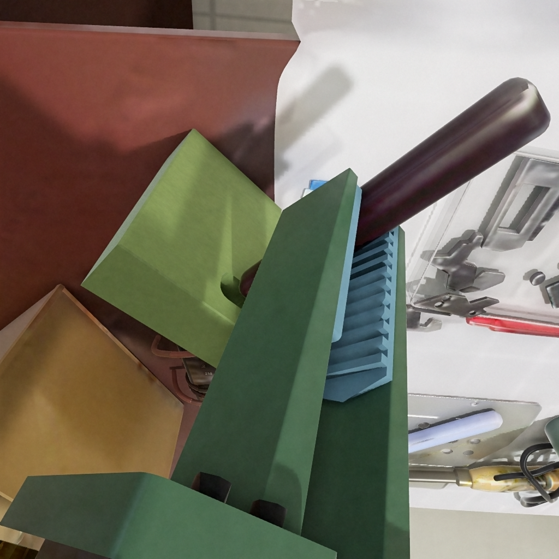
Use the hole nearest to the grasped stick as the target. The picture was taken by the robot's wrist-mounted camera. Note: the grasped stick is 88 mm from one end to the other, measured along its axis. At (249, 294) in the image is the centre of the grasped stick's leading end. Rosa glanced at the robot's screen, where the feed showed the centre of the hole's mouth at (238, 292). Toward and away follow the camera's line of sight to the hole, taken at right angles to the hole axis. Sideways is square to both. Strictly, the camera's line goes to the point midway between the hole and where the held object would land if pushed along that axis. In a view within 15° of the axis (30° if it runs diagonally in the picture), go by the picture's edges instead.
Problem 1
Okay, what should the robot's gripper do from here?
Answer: Swing the grasped stick's rear end 2° up in the image, pivoting on its leading end. Shift the grasped stick 3 mm up in the image and 4 mm closer to the camera. Then slide it straight in.
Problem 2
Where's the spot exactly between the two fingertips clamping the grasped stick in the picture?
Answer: (342, 223)
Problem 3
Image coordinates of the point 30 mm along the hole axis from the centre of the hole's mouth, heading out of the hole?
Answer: (310, 236)
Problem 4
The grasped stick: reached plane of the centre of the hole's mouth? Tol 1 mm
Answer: yes
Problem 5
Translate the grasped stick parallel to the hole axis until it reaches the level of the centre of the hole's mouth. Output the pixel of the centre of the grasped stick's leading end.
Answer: (248, 295)
